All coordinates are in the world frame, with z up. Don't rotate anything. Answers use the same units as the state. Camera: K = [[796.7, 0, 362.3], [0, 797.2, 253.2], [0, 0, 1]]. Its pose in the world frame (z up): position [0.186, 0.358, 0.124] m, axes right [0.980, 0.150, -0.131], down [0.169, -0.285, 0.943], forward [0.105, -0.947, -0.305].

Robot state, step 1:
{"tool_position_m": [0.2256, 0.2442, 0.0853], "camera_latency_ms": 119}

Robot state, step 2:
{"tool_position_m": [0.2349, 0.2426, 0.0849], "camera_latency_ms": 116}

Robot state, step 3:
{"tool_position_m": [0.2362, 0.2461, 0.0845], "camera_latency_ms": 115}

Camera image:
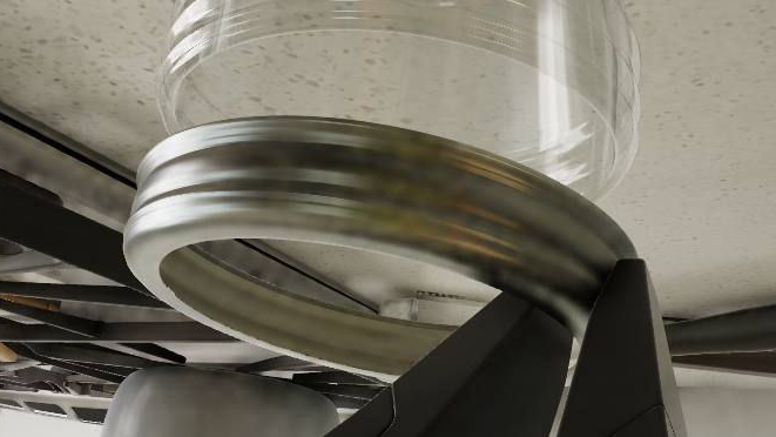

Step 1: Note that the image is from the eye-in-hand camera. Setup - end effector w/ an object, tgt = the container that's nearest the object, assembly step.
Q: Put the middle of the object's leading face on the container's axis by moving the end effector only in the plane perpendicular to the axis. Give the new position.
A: [0.2344, 0.2541, 0.0845]
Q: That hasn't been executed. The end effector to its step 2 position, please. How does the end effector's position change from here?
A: [-0.0013, -0.0035, 0.0004]
